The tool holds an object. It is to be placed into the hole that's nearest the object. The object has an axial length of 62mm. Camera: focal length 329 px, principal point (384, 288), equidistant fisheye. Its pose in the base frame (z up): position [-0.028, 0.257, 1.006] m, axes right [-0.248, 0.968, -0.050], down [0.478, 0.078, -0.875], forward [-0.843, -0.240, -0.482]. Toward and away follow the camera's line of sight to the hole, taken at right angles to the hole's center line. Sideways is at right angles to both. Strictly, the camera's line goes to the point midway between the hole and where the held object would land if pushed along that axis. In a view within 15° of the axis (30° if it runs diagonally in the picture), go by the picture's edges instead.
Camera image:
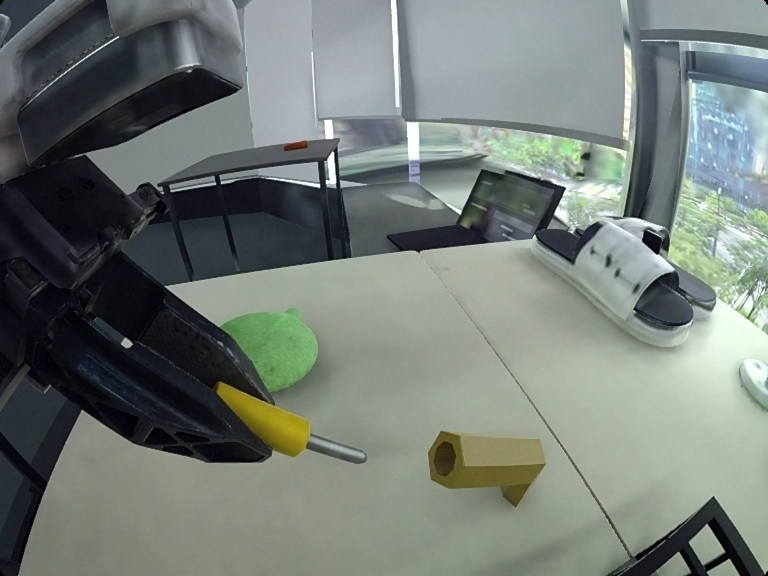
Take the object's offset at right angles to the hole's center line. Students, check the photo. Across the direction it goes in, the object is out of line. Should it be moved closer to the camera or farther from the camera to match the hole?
Closer

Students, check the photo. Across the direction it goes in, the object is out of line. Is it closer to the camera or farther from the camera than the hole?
Farther

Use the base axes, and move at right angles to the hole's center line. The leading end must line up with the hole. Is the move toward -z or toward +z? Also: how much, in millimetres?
4.0 mm +z

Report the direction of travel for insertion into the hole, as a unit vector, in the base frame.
[-0.36, 0.80, -0.47]

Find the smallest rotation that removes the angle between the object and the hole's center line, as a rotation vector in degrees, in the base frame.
[13, 6, 0]

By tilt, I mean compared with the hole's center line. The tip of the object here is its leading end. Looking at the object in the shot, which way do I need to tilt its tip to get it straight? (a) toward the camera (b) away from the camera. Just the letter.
a

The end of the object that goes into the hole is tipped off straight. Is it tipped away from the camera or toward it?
away

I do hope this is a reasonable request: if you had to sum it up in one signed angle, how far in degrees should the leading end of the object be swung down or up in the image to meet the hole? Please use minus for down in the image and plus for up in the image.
+8°

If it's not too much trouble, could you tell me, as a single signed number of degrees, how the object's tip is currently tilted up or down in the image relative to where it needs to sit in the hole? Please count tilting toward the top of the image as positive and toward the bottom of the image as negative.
-8°

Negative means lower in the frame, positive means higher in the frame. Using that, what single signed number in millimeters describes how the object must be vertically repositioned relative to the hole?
+2.6 mm

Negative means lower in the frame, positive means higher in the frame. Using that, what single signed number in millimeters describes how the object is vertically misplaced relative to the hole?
-2.6 mm

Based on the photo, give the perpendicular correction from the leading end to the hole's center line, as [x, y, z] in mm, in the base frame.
[-0.9, 2.0, 4.0]

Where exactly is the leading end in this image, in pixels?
(364, 458)

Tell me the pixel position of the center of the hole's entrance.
(444, 458)

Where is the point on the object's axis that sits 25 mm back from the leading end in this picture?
(308, 440)

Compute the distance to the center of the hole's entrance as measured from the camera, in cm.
14.7 cm

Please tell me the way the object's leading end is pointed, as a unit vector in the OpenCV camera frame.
[0.76, 0.49, 0.42]

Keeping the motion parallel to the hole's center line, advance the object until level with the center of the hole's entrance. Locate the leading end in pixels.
(438, 464)
